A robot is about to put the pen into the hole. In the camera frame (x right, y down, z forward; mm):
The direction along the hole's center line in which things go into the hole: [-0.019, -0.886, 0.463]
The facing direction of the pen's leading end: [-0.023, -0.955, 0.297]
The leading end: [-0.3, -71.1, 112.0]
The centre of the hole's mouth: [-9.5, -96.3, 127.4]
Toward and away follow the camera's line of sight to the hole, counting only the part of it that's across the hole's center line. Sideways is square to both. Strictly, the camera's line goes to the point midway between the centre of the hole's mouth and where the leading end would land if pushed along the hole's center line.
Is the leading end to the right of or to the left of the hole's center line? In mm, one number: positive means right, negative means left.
+8.5
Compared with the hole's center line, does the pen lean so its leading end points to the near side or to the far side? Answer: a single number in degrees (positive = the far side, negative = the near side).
-10
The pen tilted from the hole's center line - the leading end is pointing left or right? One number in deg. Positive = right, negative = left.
-1
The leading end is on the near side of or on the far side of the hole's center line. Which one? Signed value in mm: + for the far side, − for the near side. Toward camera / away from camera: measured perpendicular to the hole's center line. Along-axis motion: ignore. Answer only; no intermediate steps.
-2.3
